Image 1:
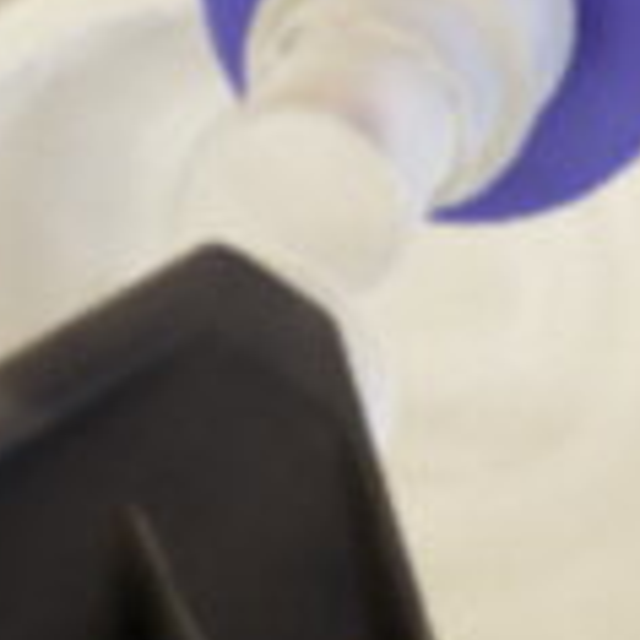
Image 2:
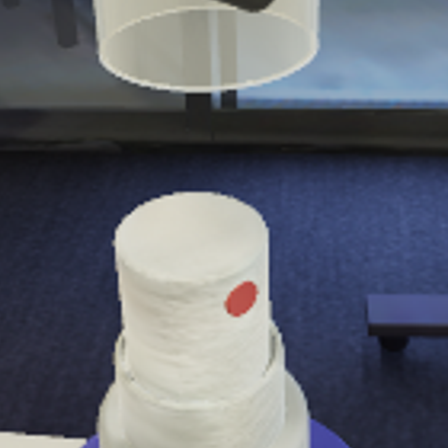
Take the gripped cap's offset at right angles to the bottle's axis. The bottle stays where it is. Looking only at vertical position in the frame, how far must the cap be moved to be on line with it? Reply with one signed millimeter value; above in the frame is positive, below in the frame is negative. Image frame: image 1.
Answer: +2.9 mm
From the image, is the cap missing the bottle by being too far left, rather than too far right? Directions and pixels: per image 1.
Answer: No
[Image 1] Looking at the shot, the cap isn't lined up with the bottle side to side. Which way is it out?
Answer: Right
